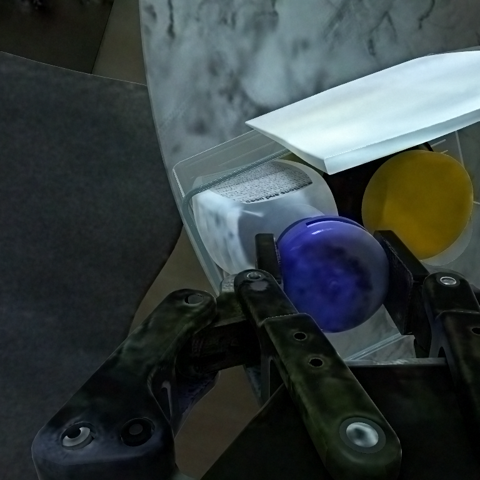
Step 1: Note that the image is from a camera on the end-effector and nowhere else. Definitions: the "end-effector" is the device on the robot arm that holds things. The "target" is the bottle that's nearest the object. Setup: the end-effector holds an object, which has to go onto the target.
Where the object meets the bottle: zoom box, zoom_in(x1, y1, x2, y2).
zoom_in(240, 160, 410, 330)
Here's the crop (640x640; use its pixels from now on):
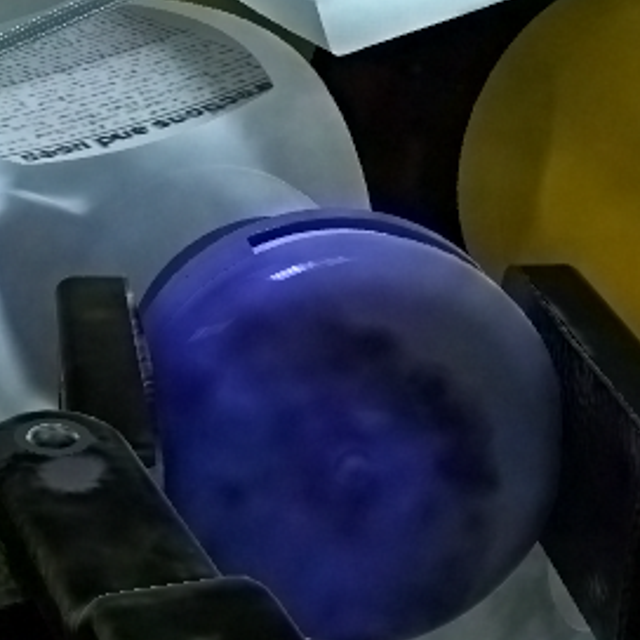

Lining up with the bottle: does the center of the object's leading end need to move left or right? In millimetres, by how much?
Left, 0.1 mm

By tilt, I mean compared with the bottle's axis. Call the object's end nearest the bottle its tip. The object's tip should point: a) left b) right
a

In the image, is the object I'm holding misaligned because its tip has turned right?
Yes

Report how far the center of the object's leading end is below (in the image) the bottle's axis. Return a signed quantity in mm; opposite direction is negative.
-0.3
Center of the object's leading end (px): (321, 406)
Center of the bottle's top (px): (259, 354)
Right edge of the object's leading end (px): (527, 406)
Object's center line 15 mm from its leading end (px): (353, 465)
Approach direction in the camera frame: [-0.21, -0.29, 0.93]
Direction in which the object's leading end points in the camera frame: [0.00, -0.29, 0.96]
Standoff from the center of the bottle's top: 16.6 mm
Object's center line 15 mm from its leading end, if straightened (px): (388, 464)
